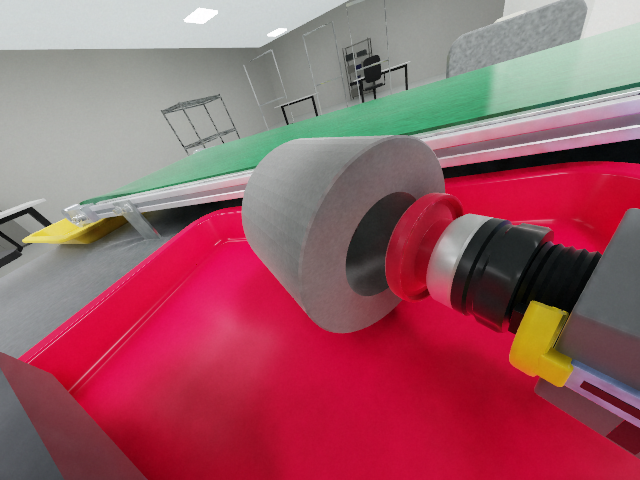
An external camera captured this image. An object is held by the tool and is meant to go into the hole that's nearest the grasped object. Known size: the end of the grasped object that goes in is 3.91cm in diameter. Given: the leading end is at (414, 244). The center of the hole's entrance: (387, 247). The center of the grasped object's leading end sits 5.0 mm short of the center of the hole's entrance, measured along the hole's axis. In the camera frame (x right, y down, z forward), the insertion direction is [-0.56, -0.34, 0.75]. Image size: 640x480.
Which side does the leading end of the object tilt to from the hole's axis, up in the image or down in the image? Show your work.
Leading end at (414, 244)
30 mm back along its center line: (517, 280)
If it were straight, that would be at (515, 285)
The difference has a component of 5.9 px up in the image
At about 3.88 px/mm, that's 5.9 / 3.88 = 1.5 mm
Its tail end leans asin(1.5 / 30) = 3° that way, so its leading end points down in the image
Answer: Down
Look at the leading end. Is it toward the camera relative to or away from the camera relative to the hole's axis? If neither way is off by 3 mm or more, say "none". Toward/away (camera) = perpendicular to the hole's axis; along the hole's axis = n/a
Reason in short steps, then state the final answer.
Leading end at (414, 244), hole at (387, 247)
Gap along the axis ≈ 5.0 mm
Pushed straight in, it lands at (402, 240)
Its miss has a component of 10.0 px away from the camera
Scale that way ≈ 1.42 px/mm
Offset = 10.0 / 1.42 = 7.0 mm
Answer: Away
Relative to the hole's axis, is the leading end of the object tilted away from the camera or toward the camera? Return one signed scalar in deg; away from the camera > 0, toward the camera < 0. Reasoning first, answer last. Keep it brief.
If it were straight, the object would be seen about 63° from end-on
It's seen about 61° from end-on
Its tail end leans 63 - 61 = 2° toward the camera, so its leading end points away from the camera
Answer: 2
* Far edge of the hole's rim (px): (412, 257)
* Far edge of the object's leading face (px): (433, 254)
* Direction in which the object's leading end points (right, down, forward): [-0.56, -0.29, 0.78]
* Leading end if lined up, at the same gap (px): (399, 252)
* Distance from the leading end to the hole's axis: 8.5 mm
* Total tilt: 4 deg
